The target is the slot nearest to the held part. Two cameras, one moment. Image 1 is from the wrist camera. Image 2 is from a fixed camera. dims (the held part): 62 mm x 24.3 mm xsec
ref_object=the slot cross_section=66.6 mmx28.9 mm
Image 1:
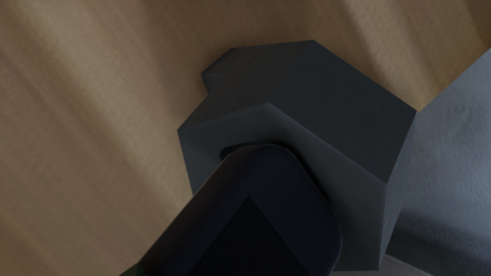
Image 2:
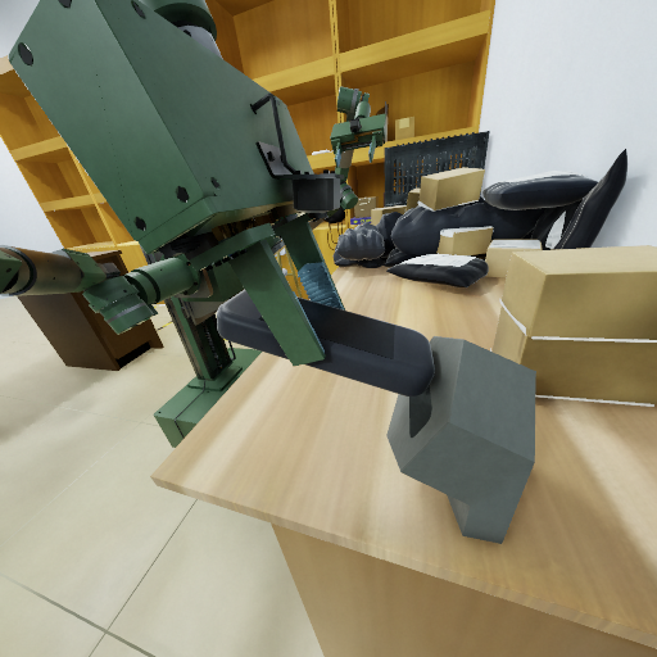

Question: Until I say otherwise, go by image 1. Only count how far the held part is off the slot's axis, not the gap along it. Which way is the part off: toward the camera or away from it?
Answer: Toward the camera, 22.8 mm.

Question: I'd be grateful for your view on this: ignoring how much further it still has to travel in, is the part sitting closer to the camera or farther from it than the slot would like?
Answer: closer

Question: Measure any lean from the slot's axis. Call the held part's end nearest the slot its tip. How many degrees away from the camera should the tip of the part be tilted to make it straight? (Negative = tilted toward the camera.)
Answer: 7.9°

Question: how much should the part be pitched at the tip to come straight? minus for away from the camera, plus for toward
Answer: -7.9°

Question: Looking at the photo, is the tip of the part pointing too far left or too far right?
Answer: It's pointing too far right.

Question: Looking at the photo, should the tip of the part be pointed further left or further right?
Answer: It should be pointed further left.

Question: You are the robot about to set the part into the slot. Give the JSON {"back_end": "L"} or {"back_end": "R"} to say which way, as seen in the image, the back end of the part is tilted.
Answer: {"back_end": "L"}

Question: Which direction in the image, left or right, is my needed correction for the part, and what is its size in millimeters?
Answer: Left, 5.7 mm

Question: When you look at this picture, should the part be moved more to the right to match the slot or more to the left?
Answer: left
